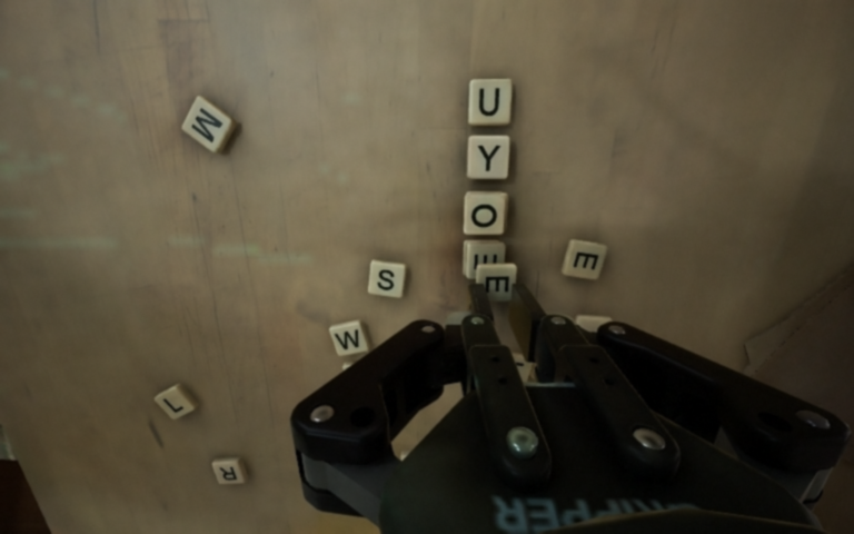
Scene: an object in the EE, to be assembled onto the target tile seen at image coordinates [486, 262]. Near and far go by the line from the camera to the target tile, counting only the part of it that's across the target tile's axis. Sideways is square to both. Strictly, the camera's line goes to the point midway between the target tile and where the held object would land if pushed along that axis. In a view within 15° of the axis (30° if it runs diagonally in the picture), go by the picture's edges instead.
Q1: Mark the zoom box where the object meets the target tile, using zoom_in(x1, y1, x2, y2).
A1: zoom_in(420, 220, 540, 340)
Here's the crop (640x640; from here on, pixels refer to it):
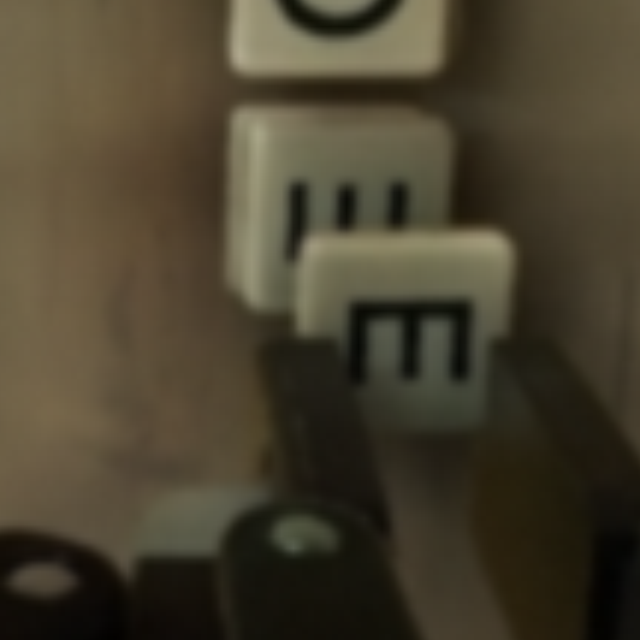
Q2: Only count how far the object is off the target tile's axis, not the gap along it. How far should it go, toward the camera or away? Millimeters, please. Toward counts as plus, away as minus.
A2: +9 mm
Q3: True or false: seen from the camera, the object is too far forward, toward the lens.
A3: False
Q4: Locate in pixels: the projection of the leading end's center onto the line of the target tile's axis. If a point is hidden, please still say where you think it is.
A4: (358,240)
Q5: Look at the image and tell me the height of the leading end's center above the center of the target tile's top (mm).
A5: 5 mm
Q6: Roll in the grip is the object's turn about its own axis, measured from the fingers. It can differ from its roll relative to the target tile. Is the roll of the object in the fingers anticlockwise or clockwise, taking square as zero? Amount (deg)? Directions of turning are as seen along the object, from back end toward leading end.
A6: anticlockwise, 1.0°
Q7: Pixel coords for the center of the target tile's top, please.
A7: (350,223)
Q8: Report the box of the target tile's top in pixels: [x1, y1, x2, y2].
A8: [246, 124, 458, 318]
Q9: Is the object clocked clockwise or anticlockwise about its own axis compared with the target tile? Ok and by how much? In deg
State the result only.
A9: anticlockwise, 1.0°
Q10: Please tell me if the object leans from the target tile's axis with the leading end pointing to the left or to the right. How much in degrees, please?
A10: left, 1.9°
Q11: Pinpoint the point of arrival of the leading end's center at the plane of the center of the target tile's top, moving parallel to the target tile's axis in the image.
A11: (389,306)
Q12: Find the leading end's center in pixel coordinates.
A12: (398,325)
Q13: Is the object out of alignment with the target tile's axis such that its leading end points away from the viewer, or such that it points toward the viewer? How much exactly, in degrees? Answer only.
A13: away, 0.4°
